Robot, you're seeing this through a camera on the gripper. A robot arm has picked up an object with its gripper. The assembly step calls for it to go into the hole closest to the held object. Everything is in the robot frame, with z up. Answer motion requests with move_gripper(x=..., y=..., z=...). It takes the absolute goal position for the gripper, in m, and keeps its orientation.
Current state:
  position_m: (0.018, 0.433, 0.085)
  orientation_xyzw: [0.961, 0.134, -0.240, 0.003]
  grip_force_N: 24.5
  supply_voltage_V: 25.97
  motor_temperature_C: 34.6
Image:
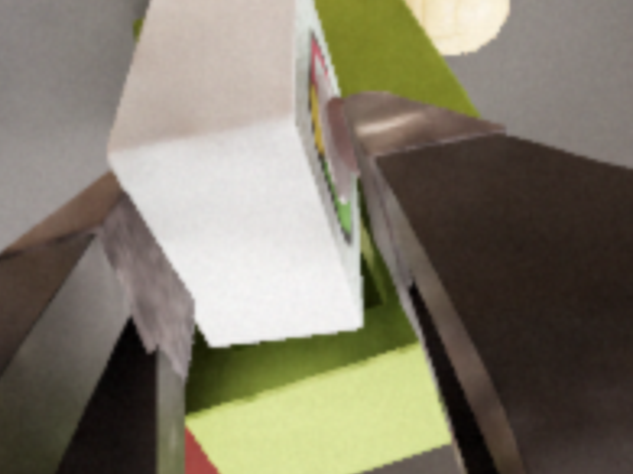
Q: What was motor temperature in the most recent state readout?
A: 34.6 C
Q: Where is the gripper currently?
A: (0.018, 0.433, 0.085)
